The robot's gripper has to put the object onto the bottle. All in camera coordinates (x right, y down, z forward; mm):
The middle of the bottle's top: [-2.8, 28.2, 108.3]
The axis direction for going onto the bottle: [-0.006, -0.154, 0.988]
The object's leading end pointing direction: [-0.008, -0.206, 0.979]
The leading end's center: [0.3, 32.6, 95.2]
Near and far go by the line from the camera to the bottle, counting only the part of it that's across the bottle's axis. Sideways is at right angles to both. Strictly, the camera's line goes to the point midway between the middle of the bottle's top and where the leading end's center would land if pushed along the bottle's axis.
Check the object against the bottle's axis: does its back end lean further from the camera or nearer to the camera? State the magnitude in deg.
3° further
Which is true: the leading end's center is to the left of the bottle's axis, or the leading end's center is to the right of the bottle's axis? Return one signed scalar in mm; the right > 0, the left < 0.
3.0
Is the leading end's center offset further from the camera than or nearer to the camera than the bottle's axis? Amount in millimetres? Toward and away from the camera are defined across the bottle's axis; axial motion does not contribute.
2.3 mm further
